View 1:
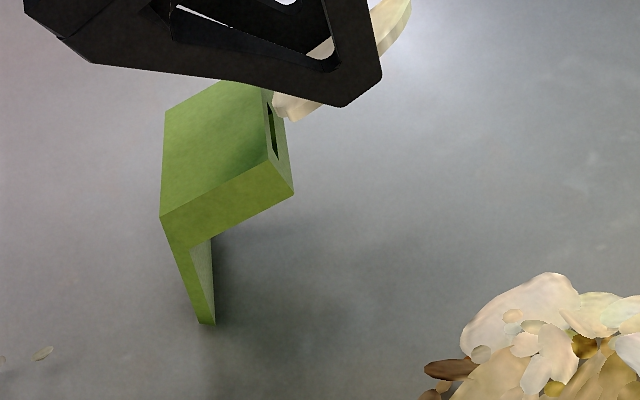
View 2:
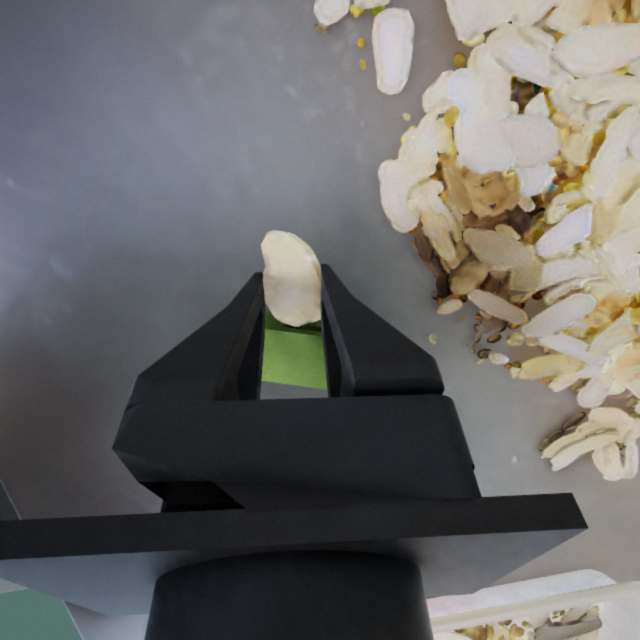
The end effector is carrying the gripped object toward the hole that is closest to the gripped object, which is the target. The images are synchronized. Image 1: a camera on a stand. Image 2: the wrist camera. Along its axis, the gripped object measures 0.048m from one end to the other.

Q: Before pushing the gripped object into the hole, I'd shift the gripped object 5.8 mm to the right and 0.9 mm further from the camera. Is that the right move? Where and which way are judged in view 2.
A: No. Tilt the gripped object's back end 9° to the right and 6° further from the camera, pivoting on its leading end. Then make that move, and slide it straight in.
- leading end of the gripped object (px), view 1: (274, 110)
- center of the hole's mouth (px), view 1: (272, 129)
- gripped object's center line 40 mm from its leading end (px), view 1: (388, 17)
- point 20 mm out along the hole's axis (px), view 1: (336, 94)
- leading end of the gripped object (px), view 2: (300, 325)
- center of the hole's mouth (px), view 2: (313, 328)
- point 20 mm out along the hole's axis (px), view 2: (316, 290)
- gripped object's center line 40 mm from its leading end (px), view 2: (285, 248)
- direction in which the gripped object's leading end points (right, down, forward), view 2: [0.10, 0.70, 0.70]
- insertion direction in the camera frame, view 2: [-0.06, 0.78, 0.63]
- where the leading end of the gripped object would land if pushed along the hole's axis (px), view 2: (299, 329)
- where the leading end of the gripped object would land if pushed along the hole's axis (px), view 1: (268, 114)

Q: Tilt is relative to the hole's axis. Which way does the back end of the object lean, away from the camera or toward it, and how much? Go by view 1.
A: Away from the camera, 4 degrees.

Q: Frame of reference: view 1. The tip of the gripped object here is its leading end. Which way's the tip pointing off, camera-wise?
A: Toward the camera.
